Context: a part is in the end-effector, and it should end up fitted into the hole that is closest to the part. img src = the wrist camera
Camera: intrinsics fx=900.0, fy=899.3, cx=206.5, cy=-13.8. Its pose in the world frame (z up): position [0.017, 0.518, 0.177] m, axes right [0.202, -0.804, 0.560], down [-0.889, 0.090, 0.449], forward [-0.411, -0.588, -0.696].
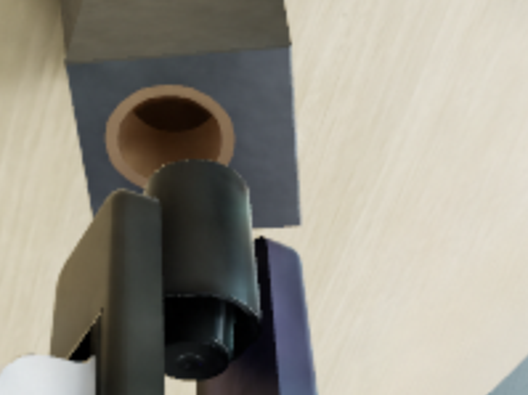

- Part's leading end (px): [196, 192]
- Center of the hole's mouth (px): [169, 140]
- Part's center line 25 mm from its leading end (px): [191, 347]
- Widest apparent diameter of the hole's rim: 105 px
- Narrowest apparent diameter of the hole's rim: 87 px
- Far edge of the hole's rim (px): [168, 183]
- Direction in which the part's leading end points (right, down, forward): [0.02, -0.61, 0.79]
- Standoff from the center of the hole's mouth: 21 mm
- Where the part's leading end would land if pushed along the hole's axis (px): [198, 115]

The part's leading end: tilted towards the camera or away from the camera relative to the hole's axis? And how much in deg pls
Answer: Towards, 13°

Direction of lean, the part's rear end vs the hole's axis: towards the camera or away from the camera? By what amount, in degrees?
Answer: Away, 13°

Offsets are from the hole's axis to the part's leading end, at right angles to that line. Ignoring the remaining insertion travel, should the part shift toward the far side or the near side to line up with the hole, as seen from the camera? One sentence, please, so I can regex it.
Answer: It should shift toward the far side.

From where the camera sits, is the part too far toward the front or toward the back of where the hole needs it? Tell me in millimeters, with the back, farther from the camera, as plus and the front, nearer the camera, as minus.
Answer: -5 mm

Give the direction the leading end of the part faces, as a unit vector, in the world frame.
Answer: [0.22, -0.54, -0.81]

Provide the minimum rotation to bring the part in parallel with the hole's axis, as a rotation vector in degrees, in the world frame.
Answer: [-2, 11, -7]

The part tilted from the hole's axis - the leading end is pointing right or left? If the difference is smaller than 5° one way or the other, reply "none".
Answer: none
